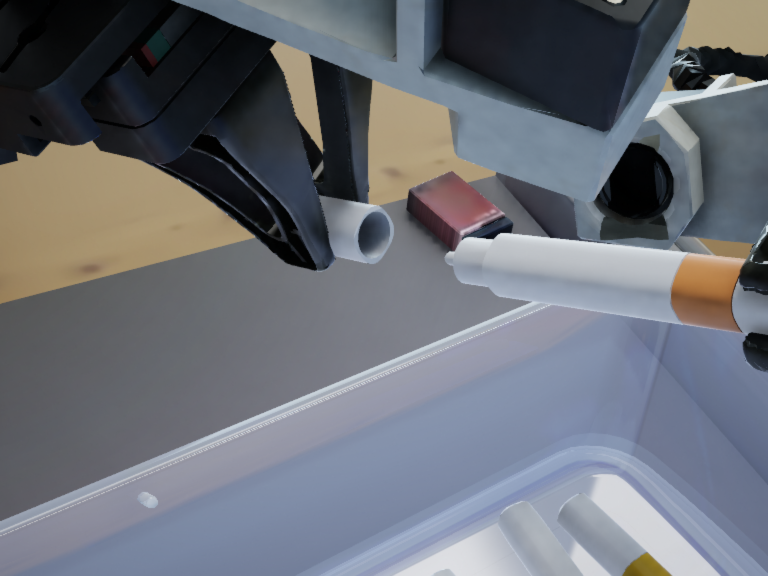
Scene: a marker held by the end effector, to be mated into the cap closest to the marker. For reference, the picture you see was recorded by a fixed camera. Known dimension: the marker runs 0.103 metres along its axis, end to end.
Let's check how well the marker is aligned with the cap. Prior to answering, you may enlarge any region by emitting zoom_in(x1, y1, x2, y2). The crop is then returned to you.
zoom_in(260, 110, 590, 440)
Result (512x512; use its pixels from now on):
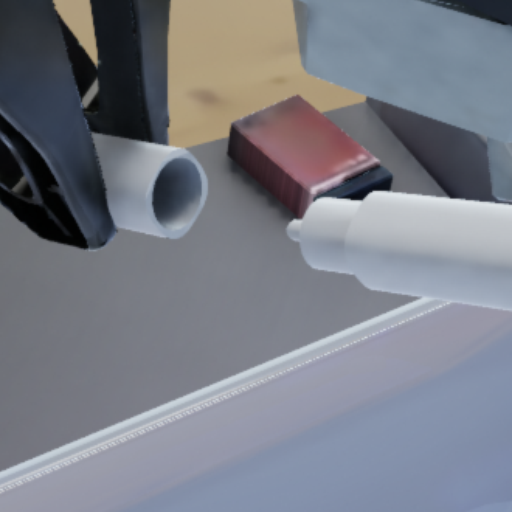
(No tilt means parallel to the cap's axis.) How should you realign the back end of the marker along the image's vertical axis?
Tilt it down
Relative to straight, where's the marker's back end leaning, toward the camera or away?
It's leaning toward the camera.
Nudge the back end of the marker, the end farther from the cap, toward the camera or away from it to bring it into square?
Away from it
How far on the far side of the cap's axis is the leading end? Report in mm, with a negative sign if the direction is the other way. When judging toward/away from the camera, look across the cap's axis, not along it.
3
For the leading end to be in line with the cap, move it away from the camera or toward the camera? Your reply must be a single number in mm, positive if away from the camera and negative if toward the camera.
-3
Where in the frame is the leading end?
(288, 229)
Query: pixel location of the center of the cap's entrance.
(177, 193)
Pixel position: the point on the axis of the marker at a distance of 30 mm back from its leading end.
(460, 251)
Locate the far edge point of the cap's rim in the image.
(200, 198)
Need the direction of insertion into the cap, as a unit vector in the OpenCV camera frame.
[-0.74, -0.18, 0.65]
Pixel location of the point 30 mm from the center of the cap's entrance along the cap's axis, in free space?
(335, 226)
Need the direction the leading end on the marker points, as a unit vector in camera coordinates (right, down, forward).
[-0.73, -0.12, 0.67]
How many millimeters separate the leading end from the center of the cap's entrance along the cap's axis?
20 mm
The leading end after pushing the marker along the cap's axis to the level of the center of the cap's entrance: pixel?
(186, 207)
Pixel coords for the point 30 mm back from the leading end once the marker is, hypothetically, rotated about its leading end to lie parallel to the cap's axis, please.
(462, 265)
